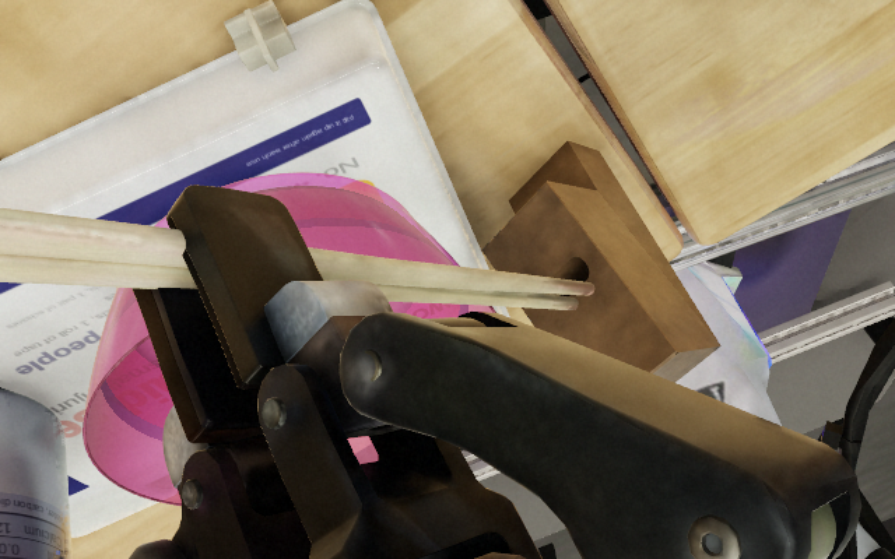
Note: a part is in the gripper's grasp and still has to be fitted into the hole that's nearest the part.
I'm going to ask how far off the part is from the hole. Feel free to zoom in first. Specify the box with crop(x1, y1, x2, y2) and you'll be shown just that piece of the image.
crop(460, 180, 660, 380)
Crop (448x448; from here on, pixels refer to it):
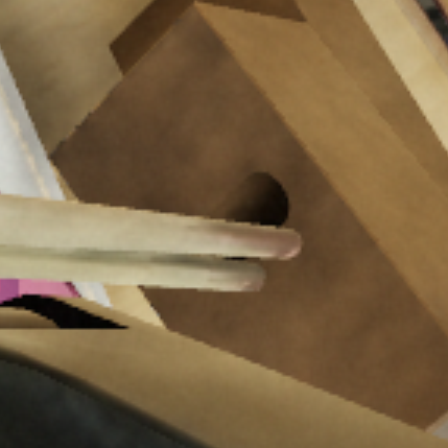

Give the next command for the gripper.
Swing the part's back end 3.1° toward the bottom of the picture, pivoting on its leading end. Shift the part 5.3 mm toward the top of the picture and 8.5 mm further from the camera. Then push it straight in.
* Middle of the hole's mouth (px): (242, 221)
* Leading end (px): (274, 261)
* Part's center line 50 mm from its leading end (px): (43, 239)
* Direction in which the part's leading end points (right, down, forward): [0.63, 0.06, 0.77]
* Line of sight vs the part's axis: 30.1°
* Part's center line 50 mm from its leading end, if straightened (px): (51, 264)
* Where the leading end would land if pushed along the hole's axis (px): (299, 260)
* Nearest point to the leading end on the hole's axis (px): (217, 220)
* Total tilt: 3.4°
